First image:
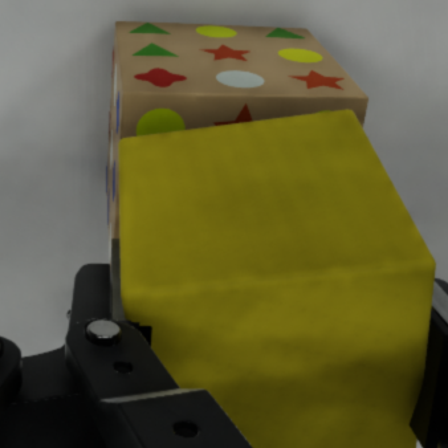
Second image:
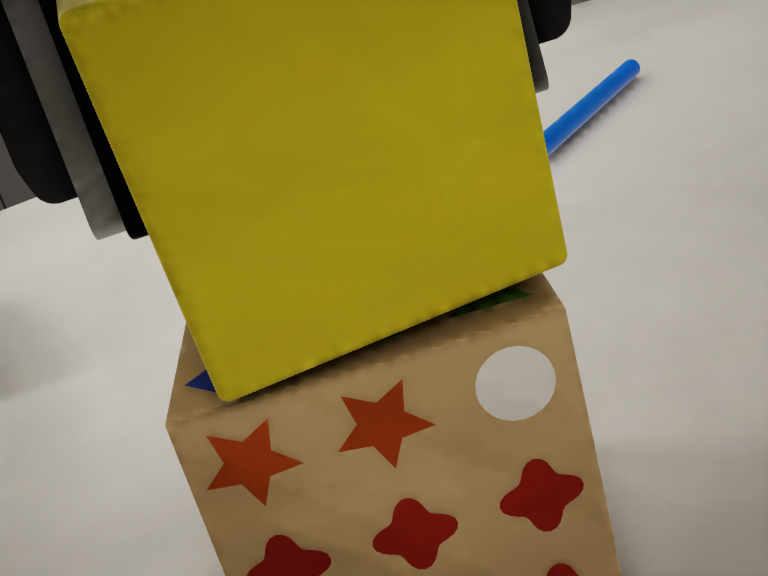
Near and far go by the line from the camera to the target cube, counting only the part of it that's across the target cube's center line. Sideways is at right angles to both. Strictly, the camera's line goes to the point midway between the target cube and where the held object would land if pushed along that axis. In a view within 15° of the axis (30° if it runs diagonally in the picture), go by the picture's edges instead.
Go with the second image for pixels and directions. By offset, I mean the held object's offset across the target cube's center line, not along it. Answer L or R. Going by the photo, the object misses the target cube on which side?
R

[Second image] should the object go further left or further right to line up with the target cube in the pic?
further left

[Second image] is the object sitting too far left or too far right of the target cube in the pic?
too far right

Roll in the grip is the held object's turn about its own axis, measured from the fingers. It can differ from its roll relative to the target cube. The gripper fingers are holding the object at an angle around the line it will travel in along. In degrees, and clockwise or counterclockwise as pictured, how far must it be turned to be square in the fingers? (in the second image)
10 degrees, clockwise

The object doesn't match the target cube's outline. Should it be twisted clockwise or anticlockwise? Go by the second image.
clockwise

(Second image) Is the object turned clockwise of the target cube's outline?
No.

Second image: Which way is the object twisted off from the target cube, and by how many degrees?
Counterclockwise, 11°

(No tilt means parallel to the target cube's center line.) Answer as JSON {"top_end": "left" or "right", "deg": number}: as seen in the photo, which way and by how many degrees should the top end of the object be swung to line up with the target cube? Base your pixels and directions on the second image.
{"top_end": "right", "deg": 2}

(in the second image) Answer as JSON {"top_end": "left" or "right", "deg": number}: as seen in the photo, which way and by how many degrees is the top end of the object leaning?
{"top_end": "left", "deg": 2}

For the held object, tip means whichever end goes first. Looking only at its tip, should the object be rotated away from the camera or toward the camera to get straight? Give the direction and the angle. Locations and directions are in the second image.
Toward the camera, 6°

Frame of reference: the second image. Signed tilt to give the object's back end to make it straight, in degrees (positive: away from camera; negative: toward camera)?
+6°

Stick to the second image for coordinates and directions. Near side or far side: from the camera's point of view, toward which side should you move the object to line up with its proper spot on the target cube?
Far side

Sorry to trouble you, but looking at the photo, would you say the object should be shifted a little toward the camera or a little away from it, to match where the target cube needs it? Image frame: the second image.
away
